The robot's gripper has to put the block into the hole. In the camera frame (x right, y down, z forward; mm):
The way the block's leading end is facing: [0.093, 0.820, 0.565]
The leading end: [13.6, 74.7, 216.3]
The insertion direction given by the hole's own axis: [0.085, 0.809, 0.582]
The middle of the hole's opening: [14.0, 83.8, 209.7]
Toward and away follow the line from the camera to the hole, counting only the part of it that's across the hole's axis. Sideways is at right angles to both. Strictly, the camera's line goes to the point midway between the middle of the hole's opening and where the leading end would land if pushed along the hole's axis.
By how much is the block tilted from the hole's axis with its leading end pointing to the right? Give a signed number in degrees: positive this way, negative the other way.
0
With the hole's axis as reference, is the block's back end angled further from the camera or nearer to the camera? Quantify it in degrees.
1° further
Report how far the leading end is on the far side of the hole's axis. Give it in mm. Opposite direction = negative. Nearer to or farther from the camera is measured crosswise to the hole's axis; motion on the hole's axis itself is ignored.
10.7
